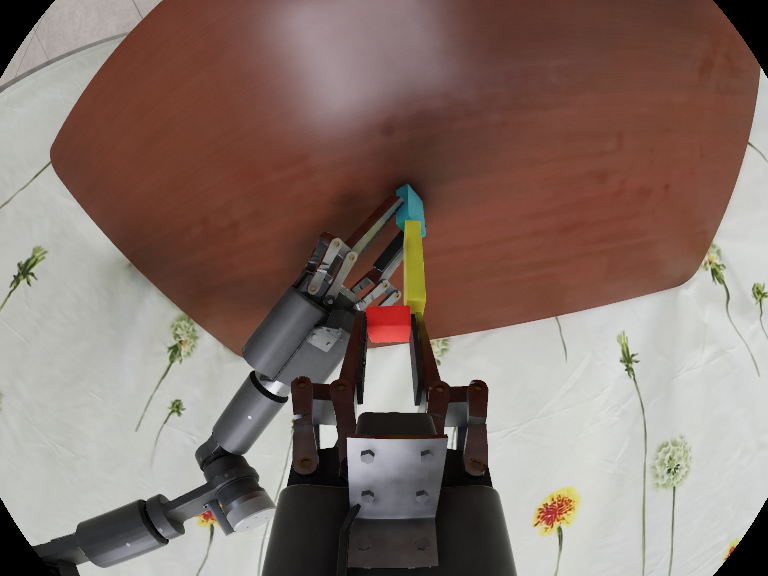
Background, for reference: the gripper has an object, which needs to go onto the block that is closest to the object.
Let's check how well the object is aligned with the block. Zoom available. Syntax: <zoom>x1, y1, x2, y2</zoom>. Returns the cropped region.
<zoom>340, 270, 450, 380</zoom>
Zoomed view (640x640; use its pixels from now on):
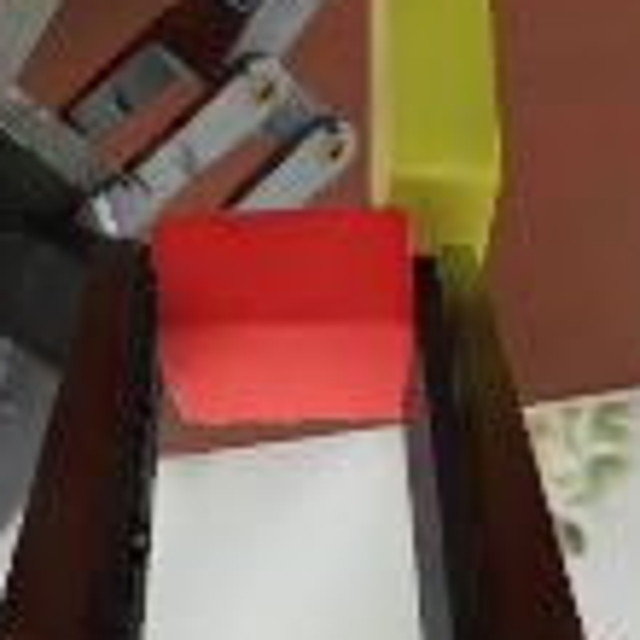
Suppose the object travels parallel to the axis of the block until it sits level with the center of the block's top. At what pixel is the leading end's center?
x=291, y=242
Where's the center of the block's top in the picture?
x=433, y=243
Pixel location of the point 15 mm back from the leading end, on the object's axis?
x=289, y=377
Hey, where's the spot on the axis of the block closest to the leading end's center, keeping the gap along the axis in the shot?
x=434, y=263
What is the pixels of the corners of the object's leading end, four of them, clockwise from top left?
x=149, y=209, x=409, y=200, x=417, y=308, x=187, y=314
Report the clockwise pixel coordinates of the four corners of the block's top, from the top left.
x=387, y=171, x=502, y=175, x=474, y=308, x=370, y=305
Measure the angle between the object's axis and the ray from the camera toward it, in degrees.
64°
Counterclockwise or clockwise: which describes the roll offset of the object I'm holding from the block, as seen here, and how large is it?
Counterclockwise, 7°.
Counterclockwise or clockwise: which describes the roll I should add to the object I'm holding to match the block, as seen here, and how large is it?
Clockwise, 7°.
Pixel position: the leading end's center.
x=290, y=262
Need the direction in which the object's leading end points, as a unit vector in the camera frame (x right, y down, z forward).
[0.02, -0.86, 0.51]
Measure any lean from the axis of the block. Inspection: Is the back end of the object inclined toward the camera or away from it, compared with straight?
The back end is inclined 9° away from the camera.
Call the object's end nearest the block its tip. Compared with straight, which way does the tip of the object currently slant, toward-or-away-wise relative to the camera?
Toward the camera
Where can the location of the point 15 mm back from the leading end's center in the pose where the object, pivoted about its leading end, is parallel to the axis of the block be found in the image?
x=288, y=367
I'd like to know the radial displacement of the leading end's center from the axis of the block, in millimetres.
17.4 mm
